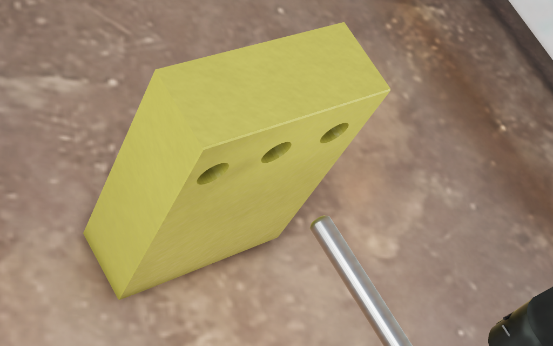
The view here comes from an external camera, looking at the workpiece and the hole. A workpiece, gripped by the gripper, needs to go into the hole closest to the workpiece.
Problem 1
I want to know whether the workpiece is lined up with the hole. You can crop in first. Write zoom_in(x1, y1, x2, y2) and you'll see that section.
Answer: zoom_in(180, 90, 420, 330)
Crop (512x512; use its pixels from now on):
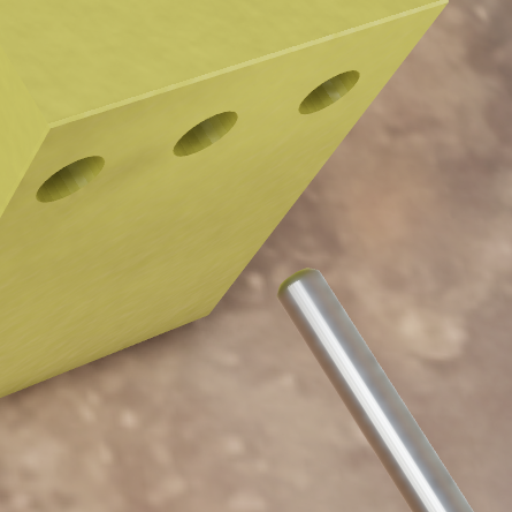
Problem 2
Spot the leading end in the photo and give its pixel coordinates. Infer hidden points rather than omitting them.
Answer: x=294, y=278
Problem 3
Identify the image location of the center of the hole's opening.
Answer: x=205, y=134
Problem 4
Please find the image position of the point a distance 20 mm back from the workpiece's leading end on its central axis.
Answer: x=367, y=392
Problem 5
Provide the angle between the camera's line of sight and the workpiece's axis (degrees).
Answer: 76°
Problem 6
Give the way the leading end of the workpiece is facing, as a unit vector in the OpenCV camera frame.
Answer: [-0.51, -0.81, 0.30]
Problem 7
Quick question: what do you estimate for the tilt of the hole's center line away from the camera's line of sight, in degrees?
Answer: 71°
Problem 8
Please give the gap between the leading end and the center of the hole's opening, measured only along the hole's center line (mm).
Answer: 28 mm
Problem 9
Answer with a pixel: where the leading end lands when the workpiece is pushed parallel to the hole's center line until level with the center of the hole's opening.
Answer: x=198, y=126
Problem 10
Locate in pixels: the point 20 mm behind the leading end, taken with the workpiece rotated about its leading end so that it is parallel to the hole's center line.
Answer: x=366, y=392
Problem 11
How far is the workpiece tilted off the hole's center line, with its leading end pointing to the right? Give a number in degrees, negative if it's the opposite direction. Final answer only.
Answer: 0
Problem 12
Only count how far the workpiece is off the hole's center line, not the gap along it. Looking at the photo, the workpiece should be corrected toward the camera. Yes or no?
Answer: No
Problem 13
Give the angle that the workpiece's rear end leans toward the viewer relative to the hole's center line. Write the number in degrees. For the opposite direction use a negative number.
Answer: -1
